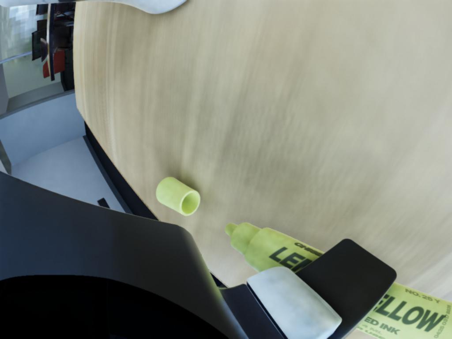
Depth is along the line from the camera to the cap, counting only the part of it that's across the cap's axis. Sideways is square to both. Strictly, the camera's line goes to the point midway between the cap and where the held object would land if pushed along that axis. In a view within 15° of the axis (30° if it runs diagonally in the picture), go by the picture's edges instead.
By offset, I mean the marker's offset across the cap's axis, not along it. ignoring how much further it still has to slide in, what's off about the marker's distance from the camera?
it's too close
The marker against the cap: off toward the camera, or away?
toward the camera
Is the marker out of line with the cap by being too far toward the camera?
Yes
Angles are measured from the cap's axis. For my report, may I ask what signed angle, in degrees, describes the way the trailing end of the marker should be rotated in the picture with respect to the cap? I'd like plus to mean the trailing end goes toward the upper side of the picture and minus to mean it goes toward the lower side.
+4°
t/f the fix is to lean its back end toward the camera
false
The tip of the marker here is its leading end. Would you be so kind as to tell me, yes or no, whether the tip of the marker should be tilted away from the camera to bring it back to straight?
No
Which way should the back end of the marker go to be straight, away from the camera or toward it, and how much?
Away from the camera, 9 degrees.
